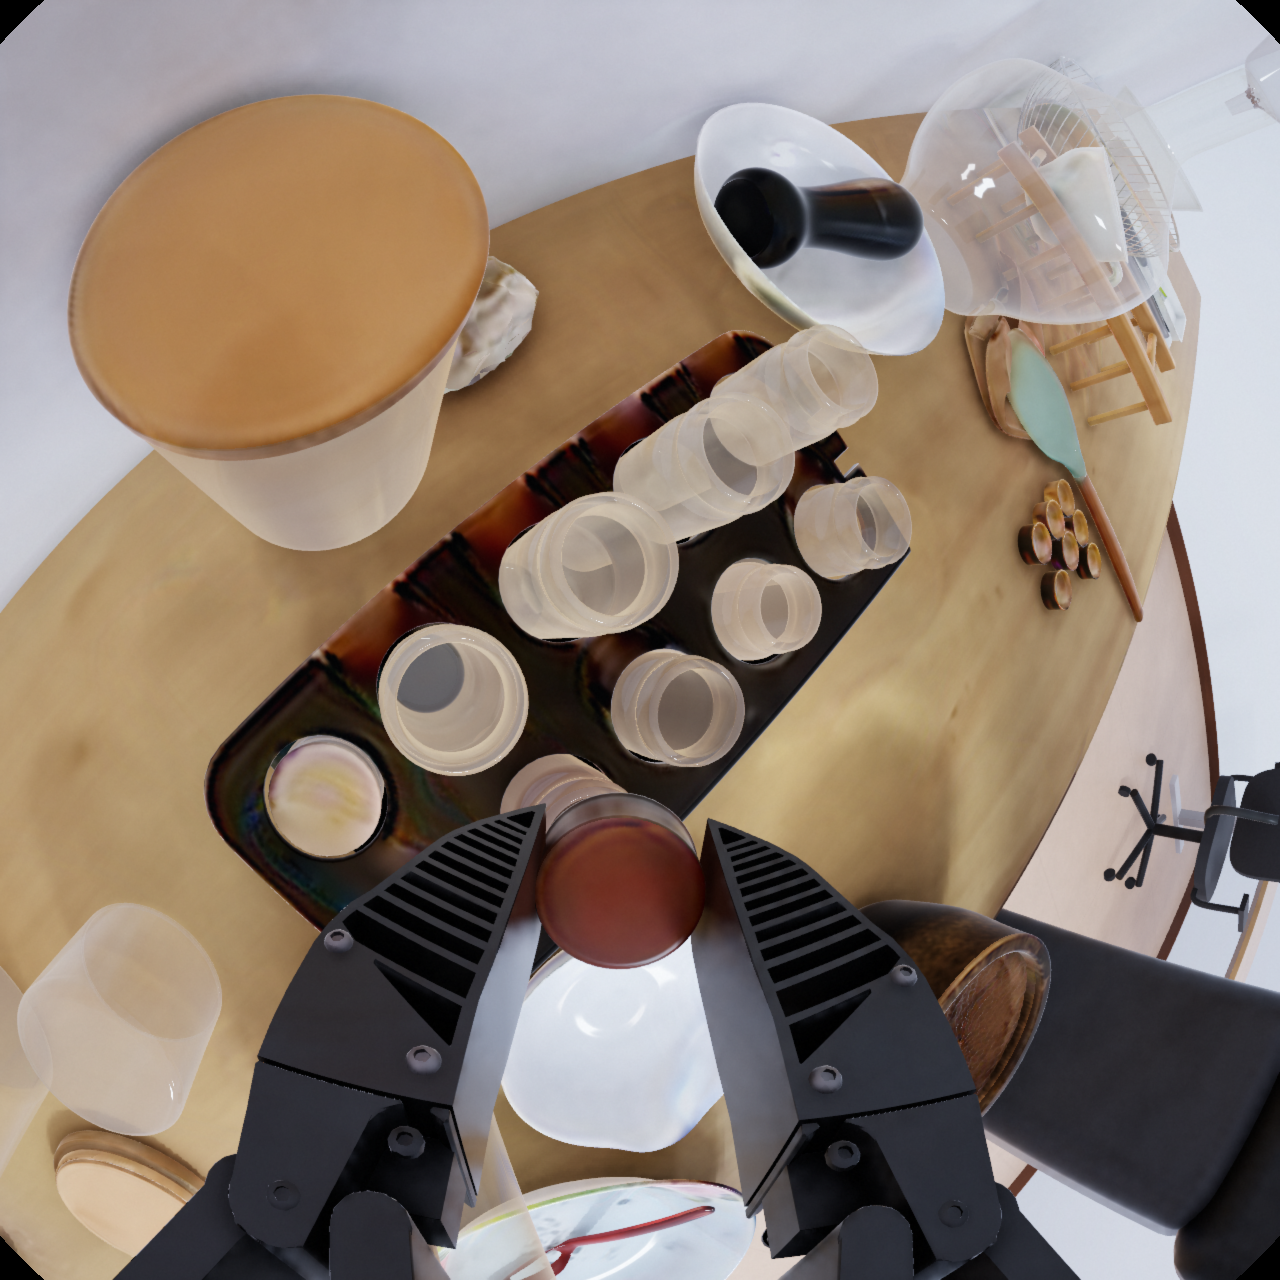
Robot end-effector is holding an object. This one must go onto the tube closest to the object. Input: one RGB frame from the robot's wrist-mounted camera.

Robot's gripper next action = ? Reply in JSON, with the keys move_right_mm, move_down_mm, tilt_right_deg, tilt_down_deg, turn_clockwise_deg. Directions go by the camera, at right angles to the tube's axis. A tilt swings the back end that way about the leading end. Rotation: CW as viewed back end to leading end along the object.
{"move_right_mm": -0.2, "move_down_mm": -0.4, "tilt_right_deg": 19, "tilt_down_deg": 0, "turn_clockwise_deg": 0}
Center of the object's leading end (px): (617, 867)
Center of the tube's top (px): (595, 846)
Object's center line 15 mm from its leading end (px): (620, 898)
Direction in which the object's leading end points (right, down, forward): [-0.07, 0.01, 1.00]
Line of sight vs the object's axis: 21 degrees
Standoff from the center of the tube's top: 12.8 mm
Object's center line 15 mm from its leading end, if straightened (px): (649, 896)
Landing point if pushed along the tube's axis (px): (596, 847)
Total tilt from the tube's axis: 19 degrees
